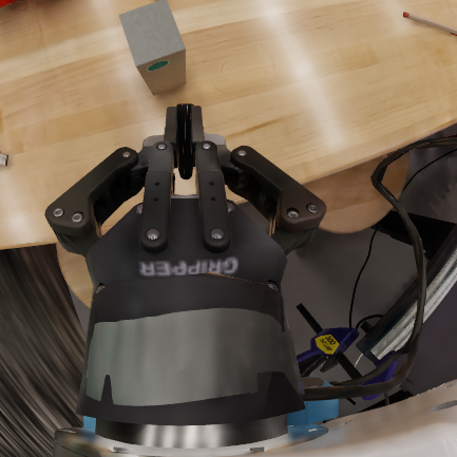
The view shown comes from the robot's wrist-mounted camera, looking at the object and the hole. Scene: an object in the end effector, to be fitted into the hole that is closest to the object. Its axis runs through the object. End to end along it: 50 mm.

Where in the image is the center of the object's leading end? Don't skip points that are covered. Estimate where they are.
(184, 104)
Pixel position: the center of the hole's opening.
(157, 65)
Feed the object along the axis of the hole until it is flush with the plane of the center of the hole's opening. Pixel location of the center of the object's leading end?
(169, 62)
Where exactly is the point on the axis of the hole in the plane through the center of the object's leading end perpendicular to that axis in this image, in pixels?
(173, 108)
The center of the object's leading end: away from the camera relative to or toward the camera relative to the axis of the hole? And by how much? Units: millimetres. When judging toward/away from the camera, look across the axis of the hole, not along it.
Can't tell exactly from this view: probably between 1.0 mm toward and 10.0 mm away. I'd look again from closer, or from another side.
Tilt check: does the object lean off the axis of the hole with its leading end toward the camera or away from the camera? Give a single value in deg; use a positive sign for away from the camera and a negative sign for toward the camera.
-1.8
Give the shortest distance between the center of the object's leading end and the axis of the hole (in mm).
8.4 mm
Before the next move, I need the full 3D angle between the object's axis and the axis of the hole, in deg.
19.8°
